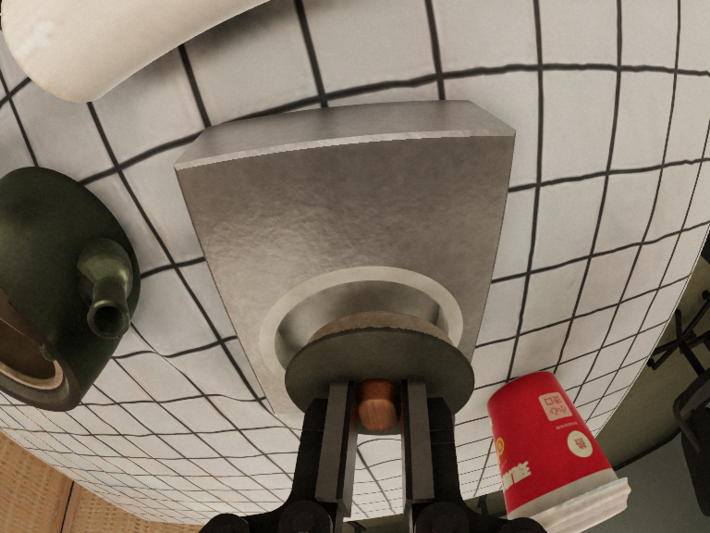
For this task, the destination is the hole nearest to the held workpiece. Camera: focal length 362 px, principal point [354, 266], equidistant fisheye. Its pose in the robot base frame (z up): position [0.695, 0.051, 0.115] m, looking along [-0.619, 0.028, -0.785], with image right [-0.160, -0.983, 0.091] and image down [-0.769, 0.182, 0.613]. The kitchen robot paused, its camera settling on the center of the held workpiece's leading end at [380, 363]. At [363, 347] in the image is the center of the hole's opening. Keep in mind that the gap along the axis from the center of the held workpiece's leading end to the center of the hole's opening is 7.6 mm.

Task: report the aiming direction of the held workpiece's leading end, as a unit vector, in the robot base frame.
[-0.03, -0.15, -0.99]
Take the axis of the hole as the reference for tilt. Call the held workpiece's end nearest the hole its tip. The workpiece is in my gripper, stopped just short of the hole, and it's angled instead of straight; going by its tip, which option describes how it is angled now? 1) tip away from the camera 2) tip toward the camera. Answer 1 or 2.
1
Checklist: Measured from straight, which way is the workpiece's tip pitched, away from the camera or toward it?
The tip is pitched 2° away from the camera.
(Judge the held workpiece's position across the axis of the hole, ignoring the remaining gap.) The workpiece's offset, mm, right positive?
4.9 mm
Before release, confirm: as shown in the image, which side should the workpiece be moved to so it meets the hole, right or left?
Left
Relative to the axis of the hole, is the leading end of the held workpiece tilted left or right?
Right
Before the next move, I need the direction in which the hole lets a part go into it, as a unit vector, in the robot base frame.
[0.00, 0.00, -1.00]
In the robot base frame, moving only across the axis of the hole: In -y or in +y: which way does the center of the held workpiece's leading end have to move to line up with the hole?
+y
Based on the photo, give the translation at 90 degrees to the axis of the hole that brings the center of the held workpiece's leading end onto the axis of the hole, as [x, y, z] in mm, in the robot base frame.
[0.8, 4.9, 0.0]
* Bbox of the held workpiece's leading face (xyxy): [303, 309, 456, 402]
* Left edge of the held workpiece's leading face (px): [305, 365]
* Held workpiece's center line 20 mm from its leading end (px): [378, 414]
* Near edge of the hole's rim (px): [351, 281]
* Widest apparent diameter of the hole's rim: 175 px
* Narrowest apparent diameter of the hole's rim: 112 px
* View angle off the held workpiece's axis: 53°
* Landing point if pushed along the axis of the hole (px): [377, 346]
